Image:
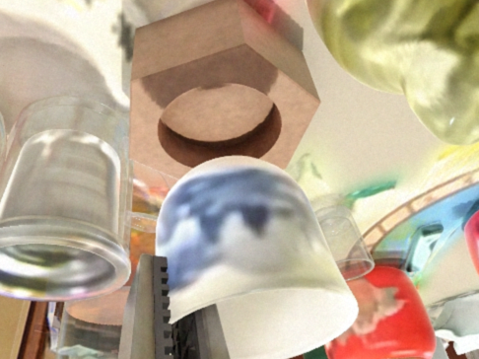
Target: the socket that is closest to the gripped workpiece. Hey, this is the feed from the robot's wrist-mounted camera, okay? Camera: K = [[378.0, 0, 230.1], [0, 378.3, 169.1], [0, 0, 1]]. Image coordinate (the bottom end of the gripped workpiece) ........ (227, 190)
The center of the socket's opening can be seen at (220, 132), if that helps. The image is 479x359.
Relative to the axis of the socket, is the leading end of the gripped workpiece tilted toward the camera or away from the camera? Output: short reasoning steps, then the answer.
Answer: If it were straight, the gripped workpiece would be seen about 55° from end-on
It's seen about 51° from end-on
Its back end leans 55 - 51 = 4° toward the camera, so its leading end points away from the camera
Answer: away

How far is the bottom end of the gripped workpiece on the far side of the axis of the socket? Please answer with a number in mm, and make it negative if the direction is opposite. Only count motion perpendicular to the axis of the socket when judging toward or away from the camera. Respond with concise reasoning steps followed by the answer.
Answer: Leading end at (227, 190), socket at (220, 132)
Gap along the axis ≈ 44.9 mm
Pushed straight in, it lands at (218, 113)
Its miss has a component of 19.3 px toward the camera
Scale that way ≈ 1.46 px/mm
Offset = 19.3 / 1.46 = 13.2 mm
Answer: -13.2

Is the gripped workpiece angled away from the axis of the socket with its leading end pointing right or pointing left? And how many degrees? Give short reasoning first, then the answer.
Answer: Leading end at (227, 190)
50 mm back along its center line: (251, 311)
If it were straight, that would be at (242, 317)
The difference has a component of 9.0 px right
At about 3.15 px/mm, that's 9.0 / 3.15 = 2.9 mm
Its back end leans asin(2.9 / 50) = 3° that way, so its leading end points left
Answer: left, 3 deg

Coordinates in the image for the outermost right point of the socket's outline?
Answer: (281, 125)

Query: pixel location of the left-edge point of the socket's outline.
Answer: (158, 139)

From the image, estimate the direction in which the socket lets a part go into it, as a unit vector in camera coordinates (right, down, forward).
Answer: [-0.10, -0.78, 0.62]

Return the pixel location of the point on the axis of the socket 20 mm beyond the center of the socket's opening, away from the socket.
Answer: (223, 163)
